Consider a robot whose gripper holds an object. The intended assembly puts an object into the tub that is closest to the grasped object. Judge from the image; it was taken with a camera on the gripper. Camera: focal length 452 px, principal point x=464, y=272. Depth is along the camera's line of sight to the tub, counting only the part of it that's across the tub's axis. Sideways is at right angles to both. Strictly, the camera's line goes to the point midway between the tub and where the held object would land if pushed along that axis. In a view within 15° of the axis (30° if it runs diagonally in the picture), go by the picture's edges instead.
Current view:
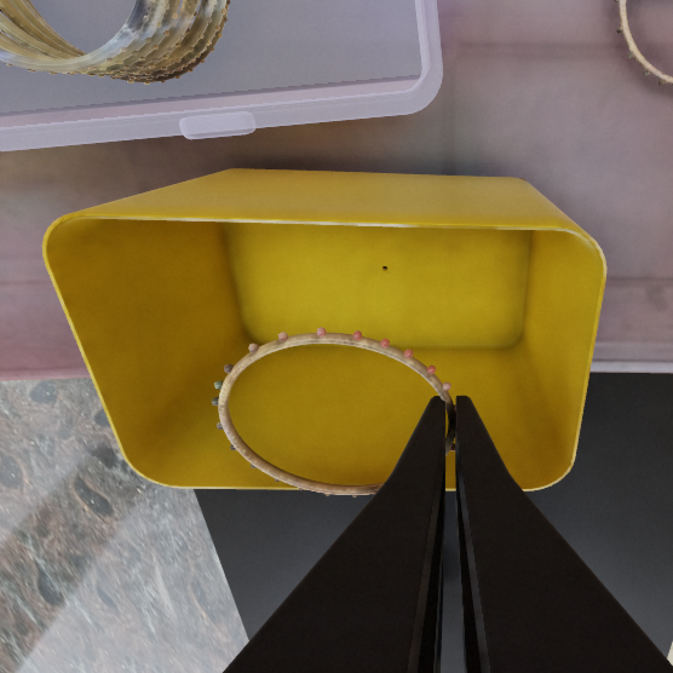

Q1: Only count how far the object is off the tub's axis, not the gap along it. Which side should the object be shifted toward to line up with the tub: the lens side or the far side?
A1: the lens side
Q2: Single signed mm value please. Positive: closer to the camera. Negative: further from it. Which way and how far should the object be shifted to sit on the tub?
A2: 5
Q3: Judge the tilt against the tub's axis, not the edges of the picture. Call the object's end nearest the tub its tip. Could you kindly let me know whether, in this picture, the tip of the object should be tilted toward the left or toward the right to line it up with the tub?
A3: The tip should be tilted toward the right.
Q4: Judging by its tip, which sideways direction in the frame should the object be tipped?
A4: Right
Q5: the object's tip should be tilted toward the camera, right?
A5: no
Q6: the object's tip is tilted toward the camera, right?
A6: yes
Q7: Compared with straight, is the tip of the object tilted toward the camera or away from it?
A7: The tip is tilted 7° toward the camera.
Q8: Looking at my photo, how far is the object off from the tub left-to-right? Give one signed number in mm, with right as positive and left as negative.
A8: +4 mm
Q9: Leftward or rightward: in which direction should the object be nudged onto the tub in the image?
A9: Leftward
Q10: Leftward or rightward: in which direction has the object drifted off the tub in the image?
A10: Rightward
